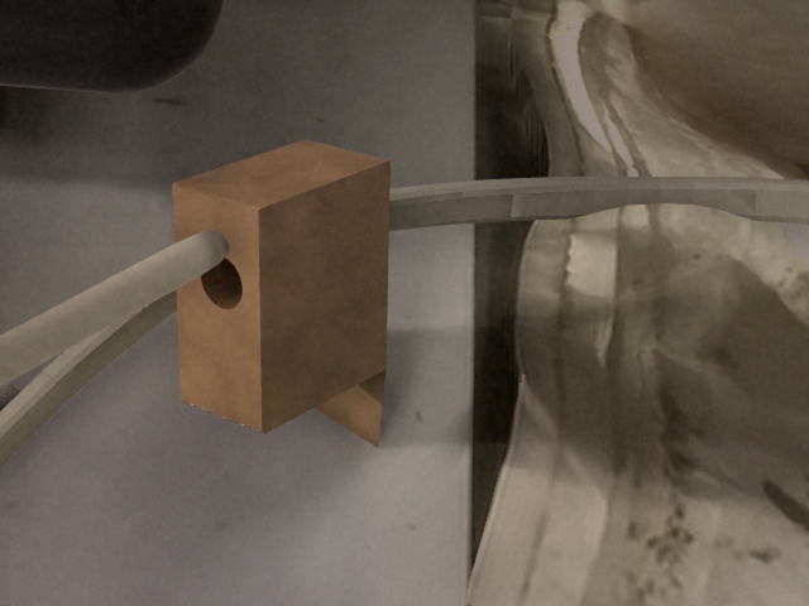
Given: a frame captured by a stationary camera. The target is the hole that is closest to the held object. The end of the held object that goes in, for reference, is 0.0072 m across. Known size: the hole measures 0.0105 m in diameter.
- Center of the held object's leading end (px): [223, 240]
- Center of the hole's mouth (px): [221, 282]
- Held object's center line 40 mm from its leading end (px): [47, 335]
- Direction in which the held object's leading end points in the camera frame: [0.64, -0.41, 0.65]
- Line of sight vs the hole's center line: 48 deg
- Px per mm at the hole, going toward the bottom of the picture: 5.5
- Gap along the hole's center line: 1 mm
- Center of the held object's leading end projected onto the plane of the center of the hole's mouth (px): [226, 239]
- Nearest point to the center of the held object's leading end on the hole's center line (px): [218, 283]

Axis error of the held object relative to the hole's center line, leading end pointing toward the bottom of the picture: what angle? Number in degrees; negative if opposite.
-6

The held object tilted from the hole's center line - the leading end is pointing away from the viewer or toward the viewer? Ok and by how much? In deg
Toward, 7 deg

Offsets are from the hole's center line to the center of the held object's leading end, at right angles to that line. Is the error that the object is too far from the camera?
No

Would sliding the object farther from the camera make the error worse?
No
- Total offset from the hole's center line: 9 mm
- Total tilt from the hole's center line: 9 deg
